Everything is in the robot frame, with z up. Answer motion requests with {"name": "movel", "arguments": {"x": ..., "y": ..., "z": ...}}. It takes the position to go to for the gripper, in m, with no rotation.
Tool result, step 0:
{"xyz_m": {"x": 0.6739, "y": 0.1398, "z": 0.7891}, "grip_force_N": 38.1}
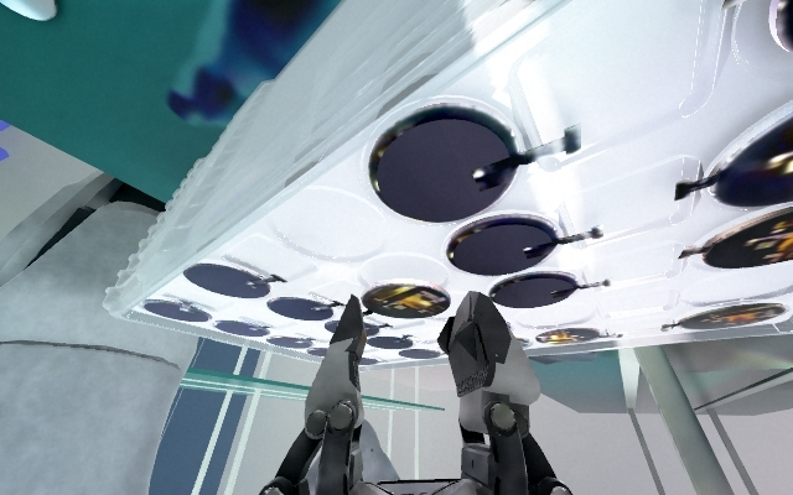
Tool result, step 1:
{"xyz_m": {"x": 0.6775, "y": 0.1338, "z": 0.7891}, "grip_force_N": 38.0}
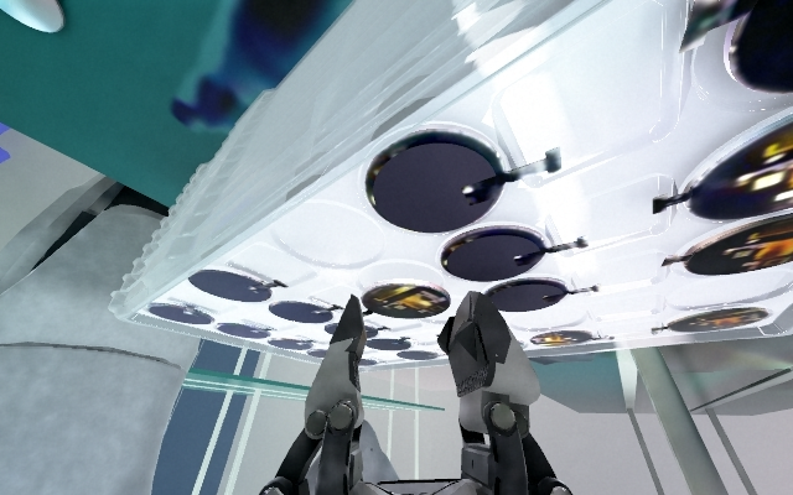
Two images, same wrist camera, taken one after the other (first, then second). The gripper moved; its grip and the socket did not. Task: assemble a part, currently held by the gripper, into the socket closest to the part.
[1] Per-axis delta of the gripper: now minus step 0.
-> {"x": 0.0036, "y": -0.0060, "z": 0.0000}

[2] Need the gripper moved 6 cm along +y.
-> {"name": "movel", "arguments": {"x": 0.6775, "y": 0.1938, "z": 0.7891}}
